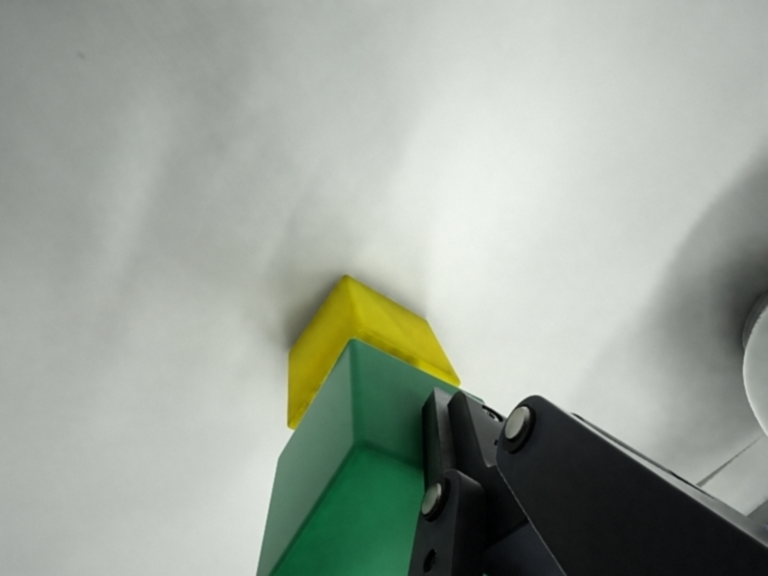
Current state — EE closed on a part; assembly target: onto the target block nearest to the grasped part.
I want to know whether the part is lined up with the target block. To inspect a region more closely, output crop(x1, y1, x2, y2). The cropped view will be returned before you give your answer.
crop(190, 150, 610, 570)
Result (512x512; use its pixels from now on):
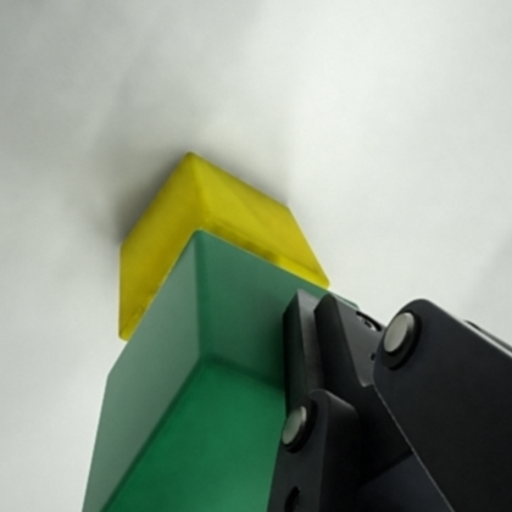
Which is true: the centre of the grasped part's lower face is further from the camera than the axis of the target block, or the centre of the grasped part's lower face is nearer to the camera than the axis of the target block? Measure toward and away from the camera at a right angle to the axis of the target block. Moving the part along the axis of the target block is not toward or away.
nearer
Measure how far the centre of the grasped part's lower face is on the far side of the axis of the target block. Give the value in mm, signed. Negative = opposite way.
-10
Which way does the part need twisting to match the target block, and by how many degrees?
Clockwise, 5°
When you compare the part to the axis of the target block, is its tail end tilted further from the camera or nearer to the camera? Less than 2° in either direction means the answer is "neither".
nearer
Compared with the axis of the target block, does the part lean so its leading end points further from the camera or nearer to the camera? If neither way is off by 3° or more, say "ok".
further
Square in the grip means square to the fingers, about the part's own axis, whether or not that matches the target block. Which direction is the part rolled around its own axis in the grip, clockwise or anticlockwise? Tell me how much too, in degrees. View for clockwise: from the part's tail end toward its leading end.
1° anticlockwise
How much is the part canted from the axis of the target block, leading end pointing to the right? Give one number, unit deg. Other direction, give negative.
4
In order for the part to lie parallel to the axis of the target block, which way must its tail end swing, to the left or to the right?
right
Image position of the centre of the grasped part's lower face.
(232, 339)
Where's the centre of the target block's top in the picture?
(227, 312)
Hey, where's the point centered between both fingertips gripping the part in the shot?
(264, 418)
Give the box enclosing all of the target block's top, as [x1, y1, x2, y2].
[115, 218, 334, 389]
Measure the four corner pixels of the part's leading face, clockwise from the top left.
(196, 224), (359, 303), (263, 436), (105, 375)
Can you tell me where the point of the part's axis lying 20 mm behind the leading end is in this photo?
(240, 393)
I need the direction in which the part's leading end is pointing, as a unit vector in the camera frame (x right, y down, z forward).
[-0.10, -0.32, 0.94]
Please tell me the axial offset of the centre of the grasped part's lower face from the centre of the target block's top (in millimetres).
21
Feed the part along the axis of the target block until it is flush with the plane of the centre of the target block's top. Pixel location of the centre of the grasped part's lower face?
(220, 289)
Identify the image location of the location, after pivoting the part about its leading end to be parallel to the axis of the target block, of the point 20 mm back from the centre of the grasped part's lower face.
(247, 400)
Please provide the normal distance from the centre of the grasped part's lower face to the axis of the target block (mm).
10
